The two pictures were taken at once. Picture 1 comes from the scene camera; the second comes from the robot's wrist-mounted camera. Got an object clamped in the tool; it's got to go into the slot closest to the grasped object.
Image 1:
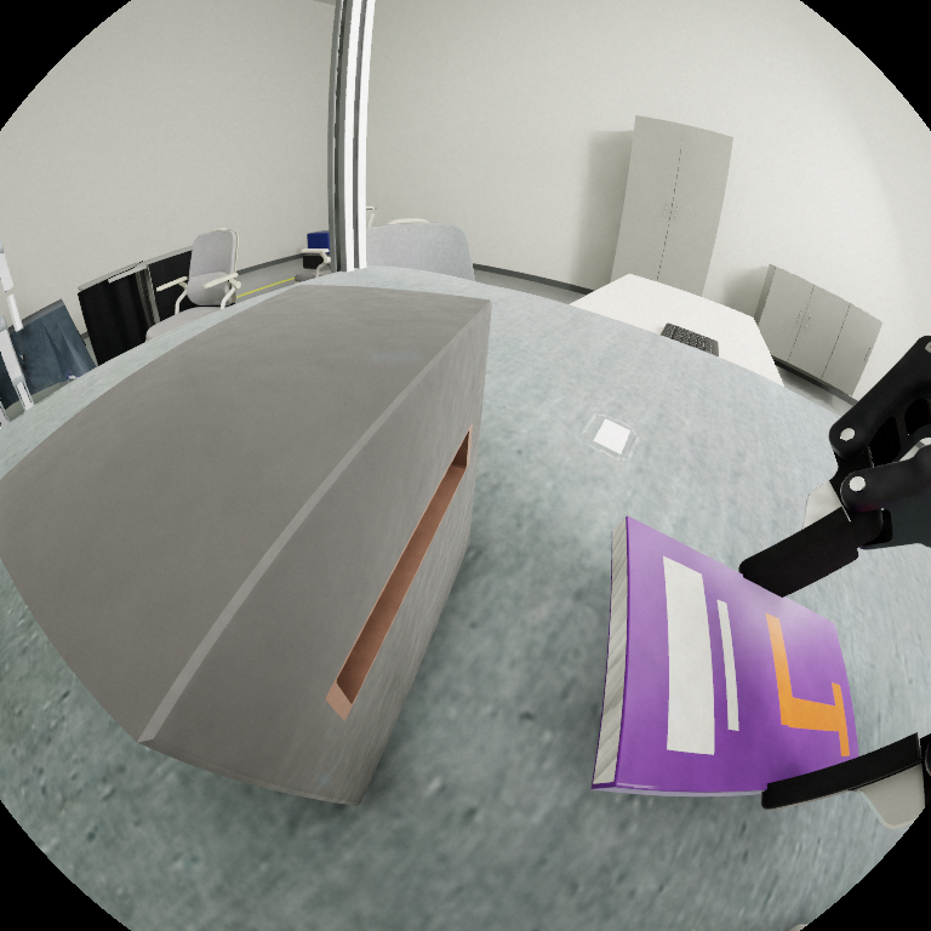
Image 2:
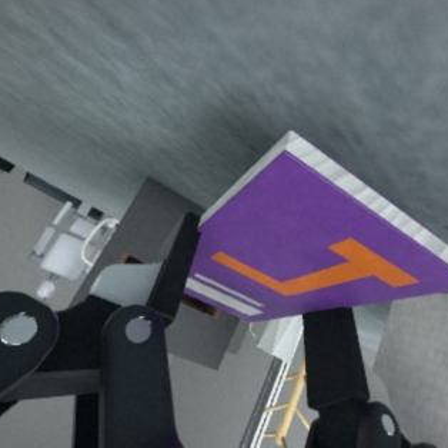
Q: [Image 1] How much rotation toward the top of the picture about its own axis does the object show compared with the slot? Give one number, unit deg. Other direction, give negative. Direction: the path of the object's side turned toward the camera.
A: 0
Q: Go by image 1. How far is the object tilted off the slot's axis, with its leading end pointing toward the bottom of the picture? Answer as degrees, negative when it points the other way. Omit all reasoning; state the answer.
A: -8
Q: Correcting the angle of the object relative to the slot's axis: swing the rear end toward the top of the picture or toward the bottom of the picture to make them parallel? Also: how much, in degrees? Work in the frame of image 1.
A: up, 8°
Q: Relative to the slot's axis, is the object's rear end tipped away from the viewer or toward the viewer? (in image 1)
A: away
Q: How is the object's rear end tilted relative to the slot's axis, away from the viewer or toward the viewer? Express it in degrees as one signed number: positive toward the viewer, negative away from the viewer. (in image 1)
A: -16
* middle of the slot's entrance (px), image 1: (419, 544)
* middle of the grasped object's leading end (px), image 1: (617, 633)
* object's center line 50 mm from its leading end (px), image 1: (758, 678)
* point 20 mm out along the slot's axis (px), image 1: (515, 571)
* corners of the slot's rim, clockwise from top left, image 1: (469, 429), (466, 468), (351, 704), (335, 681)
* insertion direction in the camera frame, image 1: [-0.95, -0.23, 0.19]
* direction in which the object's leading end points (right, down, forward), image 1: [-0.90, -0.43, -0.04]
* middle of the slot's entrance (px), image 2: (173, 287)
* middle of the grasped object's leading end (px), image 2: (204, 294)
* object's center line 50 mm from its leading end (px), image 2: (253, 274)
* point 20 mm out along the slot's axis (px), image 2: (180, 292)
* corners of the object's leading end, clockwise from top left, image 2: (152, 263), (254, 310), (251, 323), (145, 276)
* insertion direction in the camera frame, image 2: [-0.44, 0.08, 0.90]
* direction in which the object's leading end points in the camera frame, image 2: [-0.51, 0.36, 0.78]
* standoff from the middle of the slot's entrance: 43.4 mm
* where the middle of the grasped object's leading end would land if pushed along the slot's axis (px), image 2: (184, 284)
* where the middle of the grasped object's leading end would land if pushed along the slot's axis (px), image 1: (409, 580)
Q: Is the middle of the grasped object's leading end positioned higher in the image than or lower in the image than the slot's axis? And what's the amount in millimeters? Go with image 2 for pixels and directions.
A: higher, 1.7 mm
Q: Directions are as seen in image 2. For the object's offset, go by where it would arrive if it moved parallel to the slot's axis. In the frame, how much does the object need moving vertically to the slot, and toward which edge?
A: 1.7 mm, toward the bottom edge
